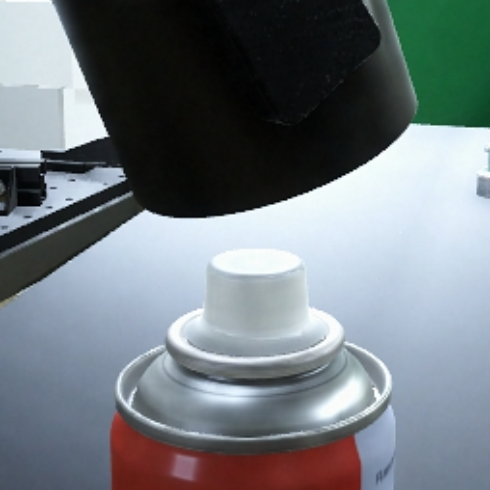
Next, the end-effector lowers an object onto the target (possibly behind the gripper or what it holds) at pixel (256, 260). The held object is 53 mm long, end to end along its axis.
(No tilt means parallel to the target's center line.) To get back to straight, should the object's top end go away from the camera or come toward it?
Away
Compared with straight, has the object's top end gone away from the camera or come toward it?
Toward
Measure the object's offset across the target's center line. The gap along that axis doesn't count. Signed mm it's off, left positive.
-3.2 mm
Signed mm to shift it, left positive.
3.2 mm
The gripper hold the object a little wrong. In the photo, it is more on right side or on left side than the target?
Right side
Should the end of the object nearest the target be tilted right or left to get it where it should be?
left
